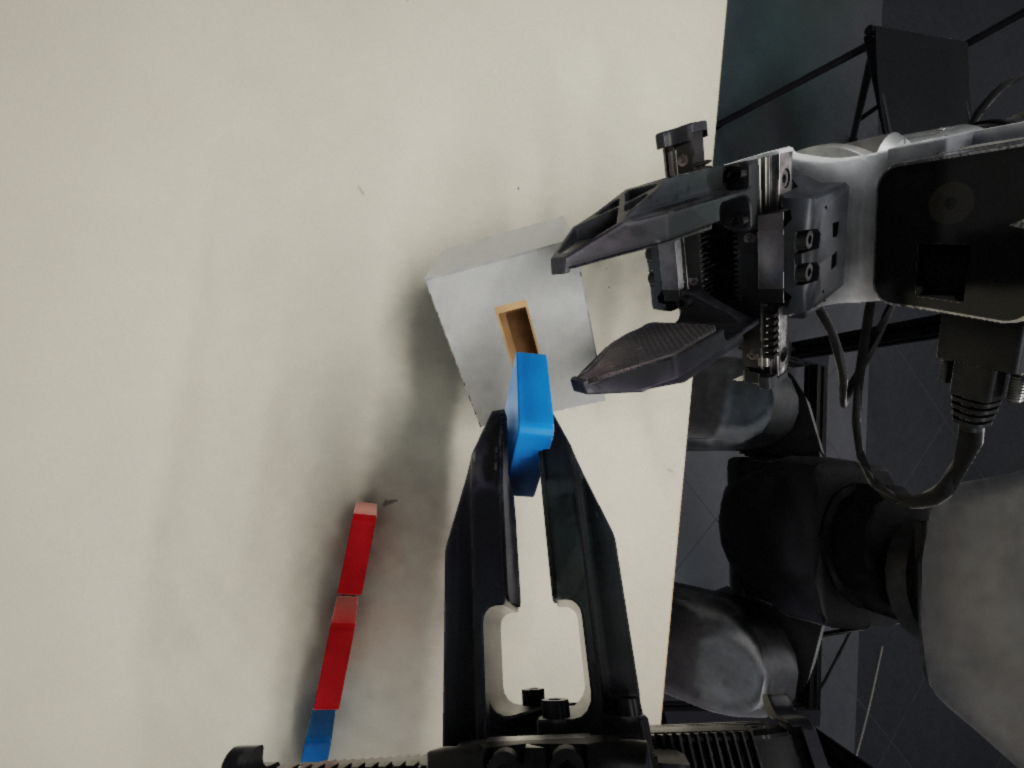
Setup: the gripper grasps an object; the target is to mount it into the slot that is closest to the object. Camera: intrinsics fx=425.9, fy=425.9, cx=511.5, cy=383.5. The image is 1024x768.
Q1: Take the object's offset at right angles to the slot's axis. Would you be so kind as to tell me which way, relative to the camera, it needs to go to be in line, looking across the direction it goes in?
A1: Toward the camera
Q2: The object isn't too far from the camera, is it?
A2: Yes, it is.
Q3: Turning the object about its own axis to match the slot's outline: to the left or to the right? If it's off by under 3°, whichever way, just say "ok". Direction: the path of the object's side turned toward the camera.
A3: left
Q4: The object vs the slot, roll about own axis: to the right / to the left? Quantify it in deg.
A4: right, 23°
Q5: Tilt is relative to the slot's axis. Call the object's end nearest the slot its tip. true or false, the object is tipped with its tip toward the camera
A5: true
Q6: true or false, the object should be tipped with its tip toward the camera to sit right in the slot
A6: false
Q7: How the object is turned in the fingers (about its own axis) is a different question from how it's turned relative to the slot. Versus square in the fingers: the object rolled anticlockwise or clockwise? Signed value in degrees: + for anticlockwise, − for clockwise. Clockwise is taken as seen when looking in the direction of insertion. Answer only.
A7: -14
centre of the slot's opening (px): (523, 350)
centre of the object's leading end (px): (523, 387)
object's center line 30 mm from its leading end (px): (526, 461)
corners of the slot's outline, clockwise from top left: (498, 313), (525, 306), (546, 384), (521, 389)
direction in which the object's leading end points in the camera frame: [-0.01, -0.69, 0.73]
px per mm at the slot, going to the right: 2.7
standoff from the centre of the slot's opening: 22.5 mm
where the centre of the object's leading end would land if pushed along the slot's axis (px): (522, 356)
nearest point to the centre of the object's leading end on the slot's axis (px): (524, 381)
